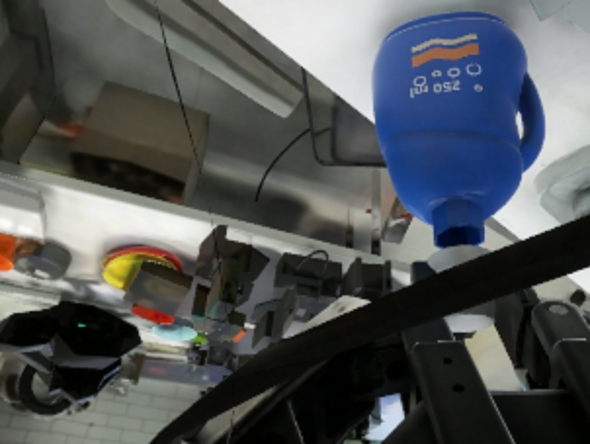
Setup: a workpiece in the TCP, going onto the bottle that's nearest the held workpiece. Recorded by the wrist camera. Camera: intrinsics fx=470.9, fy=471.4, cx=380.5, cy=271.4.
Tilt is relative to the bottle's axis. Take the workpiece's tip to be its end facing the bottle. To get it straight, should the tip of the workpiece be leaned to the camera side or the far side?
Lean it 6° to the far side.
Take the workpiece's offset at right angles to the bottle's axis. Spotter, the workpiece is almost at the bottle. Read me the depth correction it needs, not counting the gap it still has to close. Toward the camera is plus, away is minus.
-3.9 mm
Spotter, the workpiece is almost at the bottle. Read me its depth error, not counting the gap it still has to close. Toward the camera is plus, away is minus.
+3.9 mm
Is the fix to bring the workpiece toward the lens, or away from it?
Away from the lens, 3.9 mm.
